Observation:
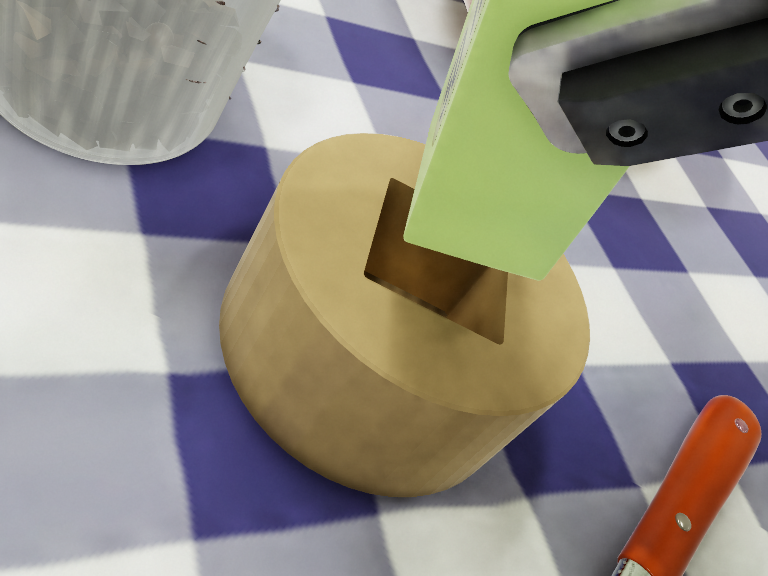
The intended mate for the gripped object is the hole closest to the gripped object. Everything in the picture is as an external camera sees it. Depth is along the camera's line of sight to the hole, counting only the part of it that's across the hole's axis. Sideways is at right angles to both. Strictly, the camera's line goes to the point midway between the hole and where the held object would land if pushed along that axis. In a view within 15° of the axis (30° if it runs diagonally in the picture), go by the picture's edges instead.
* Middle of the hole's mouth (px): (443, 257)
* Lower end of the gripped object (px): (481, 205)
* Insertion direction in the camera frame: [-0.44, 0.60, 0.67]
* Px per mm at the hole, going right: 4.3
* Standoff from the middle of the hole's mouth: 17.8 mm
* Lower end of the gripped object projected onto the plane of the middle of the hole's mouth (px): (441, 257)
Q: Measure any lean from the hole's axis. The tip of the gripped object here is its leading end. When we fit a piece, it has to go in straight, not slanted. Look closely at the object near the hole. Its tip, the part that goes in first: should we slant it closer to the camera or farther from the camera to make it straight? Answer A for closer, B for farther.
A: A
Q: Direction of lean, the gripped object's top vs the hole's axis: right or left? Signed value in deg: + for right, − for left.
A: -6
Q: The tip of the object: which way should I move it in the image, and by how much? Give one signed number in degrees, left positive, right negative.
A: 6°
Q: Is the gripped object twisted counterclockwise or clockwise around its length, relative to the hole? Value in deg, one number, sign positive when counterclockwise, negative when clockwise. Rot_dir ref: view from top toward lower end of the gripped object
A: +3
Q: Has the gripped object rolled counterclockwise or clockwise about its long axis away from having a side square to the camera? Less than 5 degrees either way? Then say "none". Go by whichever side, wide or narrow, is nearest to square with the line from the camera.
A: Counterclockwise
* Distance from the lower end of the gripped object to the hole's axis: 0.6 mm
